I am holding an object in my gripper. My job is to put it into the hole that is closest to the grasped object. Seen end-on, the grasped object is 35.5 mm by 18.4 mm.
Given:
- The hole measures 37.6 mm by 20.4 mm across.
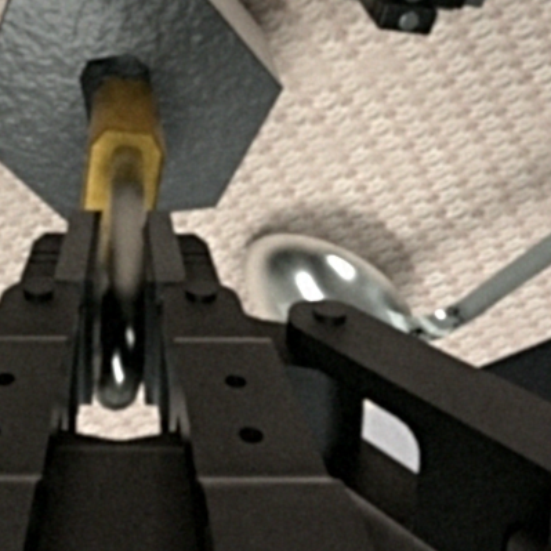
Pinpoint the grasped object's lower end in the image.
(121, 135)

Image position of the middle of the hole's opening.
(120, 111)

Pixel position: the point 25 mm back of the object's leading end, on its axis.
(121, 181)

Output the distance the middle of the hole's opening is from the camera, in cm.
21.1 cm

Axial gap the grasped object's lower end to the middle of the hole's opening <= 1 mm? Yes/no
No

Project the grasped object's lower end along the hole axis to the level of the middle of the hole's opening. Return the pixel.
(121, 119)

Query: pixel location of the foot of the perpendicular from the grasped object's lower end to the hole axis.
(120, 126)

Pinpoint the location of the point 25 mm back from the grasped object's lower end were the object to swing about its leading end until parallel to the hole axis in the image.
(119, 192)

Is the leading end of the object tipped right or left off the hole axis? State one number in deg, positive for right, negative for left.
-0.7

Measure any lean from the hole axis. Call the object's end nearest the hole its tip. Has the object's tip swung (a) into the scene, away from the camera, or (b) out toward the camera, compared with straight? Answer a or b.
a

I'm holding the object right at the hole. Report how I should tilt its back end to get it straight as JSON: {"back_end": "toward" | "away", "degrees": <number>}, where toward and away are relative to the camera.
{"back_end": "away", "degrees": 8.0}

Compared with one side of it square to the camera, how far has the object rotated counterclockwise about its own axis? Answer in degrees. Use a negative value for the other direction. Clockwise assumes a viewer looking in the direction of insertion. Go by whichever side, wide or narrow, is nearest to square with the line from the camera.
-7.4

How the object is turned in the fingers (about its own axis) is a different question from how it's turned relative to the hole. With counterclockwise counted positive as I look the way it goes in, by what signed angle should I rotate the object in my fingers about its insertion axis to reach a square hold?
6.7°

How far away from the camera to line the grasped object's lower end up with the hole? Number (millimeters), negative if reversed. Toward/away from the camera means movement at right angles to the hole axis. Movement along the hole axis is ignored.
-3.0

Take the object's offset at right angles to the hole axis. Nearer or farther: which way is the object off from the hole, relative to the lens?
Farther

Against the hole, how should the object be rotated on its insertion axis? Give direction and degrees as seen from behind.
Anticlockwise 16.9°
